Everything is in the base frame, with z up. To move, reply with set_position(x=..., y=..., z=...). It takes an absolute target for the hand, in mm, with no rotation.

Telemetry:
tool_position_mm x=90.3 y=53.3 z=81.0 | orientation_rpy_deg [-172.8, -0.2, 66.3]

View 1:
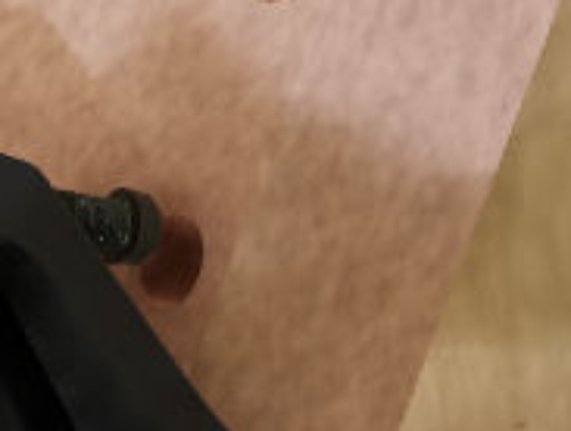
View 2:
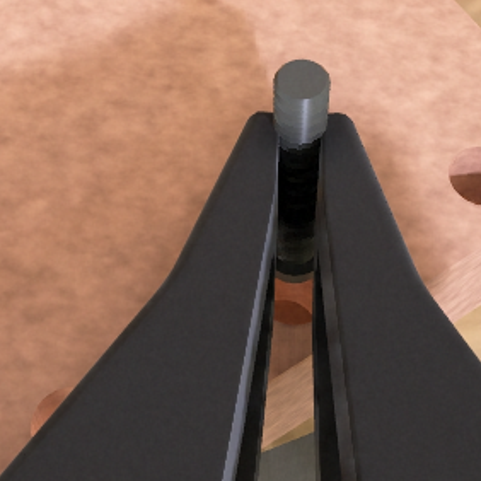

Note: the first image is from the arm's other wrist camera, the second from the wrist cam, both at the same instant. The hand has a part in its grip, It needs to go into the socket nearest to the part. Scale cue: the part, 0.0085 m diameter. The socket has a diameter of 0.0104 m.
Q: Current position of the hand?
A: x=90.3 y=53.3 z=81.0
